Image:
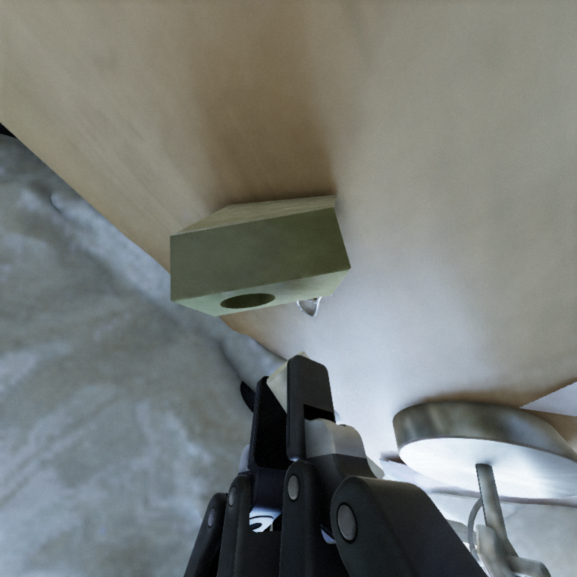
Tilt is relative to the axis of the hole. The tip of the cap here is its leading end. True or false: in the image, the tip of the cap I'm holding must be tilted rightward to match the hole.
True
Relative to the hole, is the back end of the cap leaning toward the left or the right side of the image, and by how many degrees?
Toward the right side, 27 degrees
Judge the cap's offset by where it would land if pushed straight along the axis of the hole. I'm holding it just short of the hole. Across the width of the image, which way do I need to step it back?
To the left.
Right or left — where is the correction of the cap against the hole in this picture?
Left
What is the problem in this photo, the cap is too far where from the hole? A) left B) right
B
